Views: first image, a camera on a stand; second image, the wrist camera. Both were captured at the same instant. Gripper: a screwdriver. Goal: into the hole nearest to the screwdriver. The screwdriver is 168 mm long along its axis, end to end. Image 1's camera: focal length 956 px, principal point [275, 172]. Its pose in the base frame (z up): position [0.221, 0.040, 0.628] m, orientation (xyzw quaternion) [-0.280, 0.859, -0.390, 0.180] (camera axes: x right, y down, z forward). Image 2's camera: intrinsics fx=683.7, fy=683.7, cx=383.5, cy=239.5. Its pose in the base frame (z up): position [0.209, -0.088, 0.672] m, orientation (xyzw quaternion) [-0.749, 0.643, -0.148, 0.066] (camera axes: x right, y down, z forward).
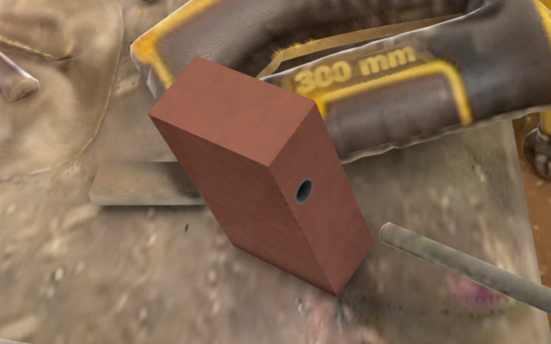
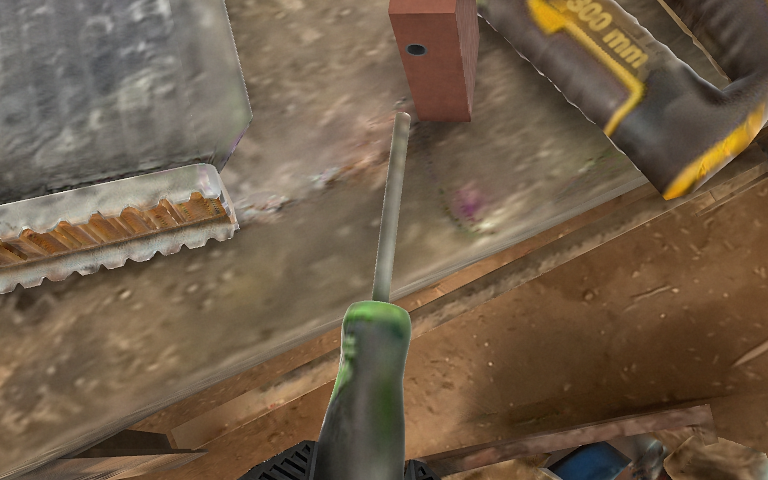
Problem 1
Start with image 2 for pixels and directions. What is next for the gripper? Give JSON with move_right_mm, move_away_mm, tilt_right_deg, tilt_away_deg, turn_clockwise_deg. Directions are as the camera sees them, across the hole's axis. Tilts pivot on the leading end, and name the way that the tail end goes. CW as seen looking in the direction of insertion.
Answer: {"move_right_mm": 1.5, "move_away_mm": 0.1, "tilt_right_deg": 1, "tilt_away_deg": 1, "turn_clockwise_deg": 0}
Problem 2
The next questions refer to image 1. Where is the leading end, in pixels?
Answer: [383, 231]
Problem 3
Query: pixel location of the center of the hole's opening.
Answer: [304, 191]
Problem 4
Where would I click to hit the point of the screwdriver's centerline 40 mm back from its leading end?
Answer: [524, 294]
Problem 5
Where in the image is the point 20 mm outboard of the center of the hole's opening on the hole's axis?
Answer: [364, 218]
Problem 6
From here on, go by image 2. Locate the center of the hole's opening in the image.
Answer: [416, 49]
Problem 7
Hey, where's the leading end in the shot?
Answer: [403, 115]
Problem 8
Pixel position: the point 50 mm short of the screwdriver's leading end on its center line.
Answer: [382, 248]
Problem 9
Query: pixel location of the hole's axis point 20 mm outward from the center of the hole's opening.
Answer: [409, 98]
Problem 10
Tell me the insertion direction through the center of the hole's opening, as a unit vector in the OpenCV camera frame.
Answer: [0.13, -0.94, 0.31]
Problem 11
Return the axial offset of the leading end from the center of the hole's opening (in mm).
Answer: 27 mm
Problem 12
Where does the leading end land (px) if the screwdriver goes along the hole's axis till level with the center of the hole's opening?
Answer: [412, 49]
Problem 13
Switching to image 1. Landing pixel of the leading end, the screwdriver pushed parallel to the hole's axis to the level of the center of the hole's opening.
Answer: [300, 194]
